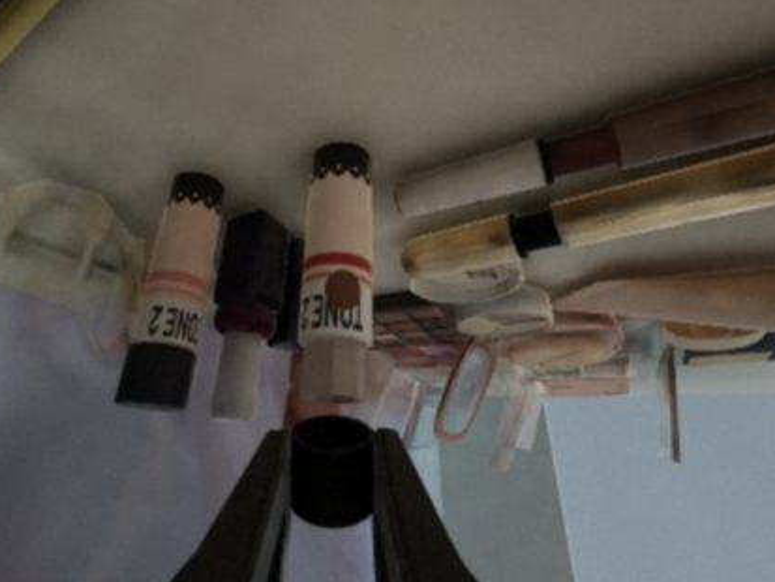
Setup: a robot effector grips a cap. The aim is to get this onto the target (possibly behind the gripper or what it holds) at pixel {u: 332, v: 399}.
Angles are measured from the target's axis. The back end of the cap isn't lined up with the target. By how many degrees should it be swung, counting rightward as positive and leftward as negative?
-2°
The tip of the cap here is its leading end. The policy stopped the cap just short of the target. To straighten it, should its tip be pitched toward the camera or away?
Its tip should be pitched away from the camera.
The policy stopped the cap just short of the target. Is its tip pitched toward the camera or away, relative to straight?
Its tip is pitched toward the camera.
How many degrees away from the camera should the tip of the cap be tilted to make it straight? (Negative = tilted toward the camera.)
28°
